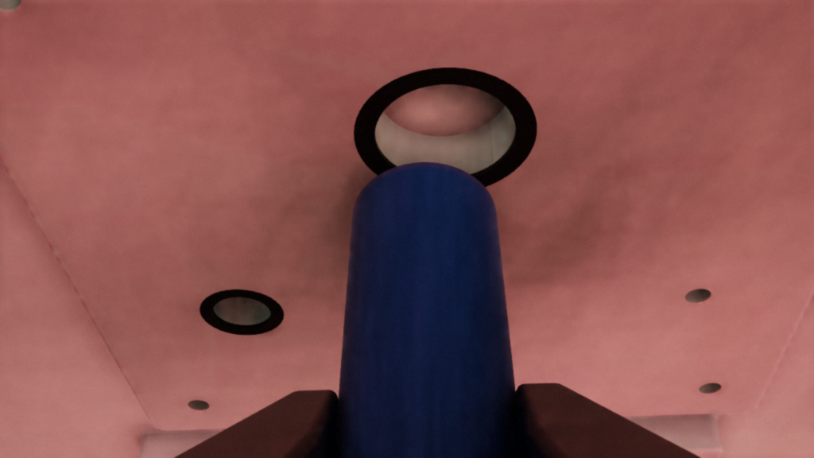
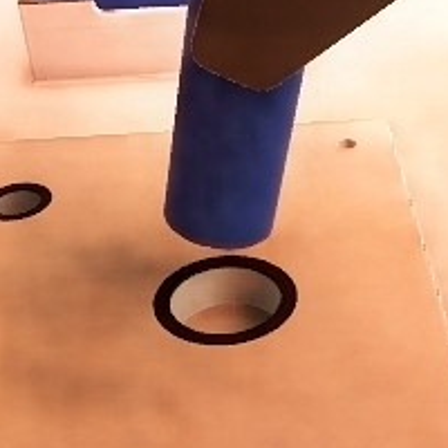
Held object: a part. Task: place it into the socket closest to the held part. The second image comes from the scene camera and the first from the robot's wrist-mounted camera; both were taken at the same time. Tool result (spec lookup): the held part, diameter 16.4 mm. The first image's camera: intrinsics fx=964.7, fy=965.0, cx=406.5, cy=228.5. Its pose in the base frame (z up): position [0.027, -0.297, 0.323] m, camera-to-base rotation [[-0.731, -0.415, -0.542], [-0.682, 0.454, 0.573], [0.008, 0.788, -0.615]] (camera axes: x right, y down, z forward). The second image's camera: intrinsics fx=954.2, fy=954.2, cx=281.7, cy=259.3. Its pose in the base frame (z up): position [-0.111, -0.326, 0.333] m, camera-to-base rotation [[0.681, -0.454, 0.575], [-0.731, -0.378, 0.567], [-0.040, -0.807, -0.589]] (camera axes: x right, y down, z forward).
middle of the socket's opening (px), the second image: [225, 297]
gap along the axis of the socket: 12.6 mm
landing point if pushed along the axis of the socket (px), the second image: [224, 286]
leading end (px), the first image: [424, 217]
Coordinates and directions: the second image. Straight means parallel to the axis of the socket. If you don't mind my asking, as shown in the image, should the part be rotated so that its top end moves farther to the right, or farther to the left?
Its top end should move 12° farther to the left.
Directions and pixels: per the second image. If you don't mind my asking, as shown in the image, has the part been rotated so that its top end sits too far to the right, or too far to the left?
Its top end sits 12° too far to the right.
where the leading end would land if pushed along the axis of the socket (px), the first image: [422, 137]
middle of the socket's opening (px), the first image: [445, 136]
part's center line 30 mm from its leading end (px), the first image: [427, 429]
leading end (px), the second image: [218, 219]
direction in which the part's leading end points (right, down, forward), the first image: [0.00, -0.64, 0.77]
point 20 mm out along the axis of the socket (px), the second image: [214, 186]
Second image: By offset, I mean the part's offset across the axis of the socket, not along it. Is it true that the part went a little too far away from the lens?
Yes
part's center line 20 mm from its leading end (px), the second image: [237, 98]
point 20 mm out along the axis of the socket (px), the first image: [450, 270]
